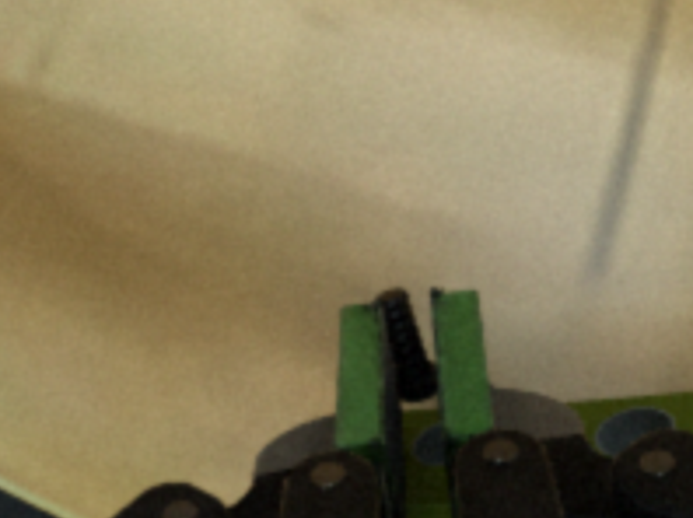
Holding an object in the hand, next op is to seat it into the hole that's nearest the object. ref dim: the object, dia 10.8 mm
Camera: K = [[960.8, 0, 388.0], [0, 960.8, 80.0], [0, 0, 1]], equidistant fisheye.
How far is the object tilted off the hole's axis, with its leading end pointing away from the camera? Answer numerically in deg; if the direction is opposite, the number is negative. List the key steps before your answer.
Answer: If it were straight, the object would be seen about 58° from end-on
It's seen about 63° from end-on
Its tail end leans 63 - 58 = 5° away from the camera, so its leading end points toward the camera
Answer: -5
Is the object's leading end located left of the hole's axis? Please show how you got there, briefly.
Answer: Leading end at (421, 394), hole at (449, 441)
Gap along the axis ≈ 10.9 mm
Pushed straight in, it lands at (437, 443)
Its miss has a component of 12.1 px left
Scale that way ≈ 5.69 px/mm
Offset = 12.1 / 5.69 = 2.1 mm
Answer: Yes
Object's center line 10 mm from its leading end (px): (405, 344)
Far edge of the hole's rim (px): (443, 422)
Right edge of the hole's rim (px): (484, 430)
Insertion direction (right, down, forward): [0.27, 0.94, 0.23]
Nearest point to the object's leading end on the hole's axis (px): (434, 392)
